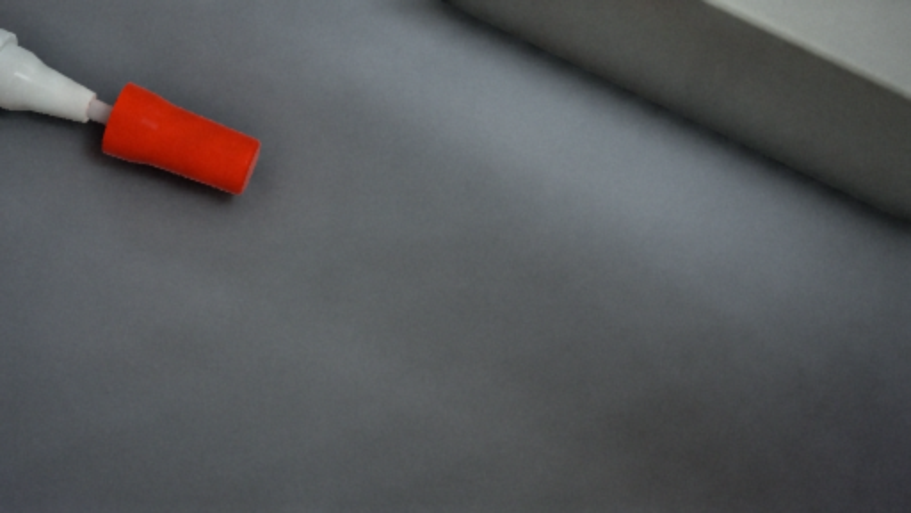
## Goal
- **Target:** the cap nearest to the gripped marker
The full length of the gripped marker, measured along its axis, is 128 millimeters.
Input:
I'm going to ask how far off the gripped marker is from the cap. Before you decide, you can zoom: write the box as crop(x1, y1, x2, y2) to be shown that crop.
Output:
crop(0, 20, 190, 210)
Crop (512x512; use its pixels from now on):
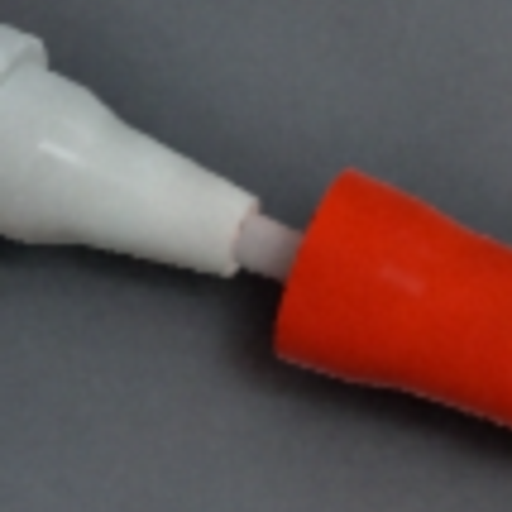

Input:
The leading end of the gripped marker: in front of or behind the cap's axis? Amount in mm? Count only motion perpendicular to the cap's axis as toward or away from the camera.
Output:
2 mm behind

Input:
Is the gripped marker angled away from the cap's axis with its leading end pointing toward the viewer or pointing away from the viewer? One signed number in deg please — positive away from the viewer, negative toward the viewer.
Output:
0

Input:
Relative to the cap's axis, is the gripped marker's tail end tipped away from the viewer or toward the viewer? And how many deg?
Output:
0°
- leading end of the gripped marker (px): (310,264)
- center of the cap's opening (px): (314,263)
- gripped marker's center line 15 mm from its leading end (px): (111,187)
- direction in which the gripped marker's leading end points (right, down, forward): [0.93, 0.36, 0.06]
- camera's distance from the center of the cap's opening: 29.1 cm

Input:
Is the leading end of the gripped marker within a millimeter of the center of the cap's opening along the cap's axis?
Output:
yes
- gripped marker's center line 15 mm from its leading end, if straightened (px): (111,188)
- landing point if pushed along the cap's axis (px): (318,267)
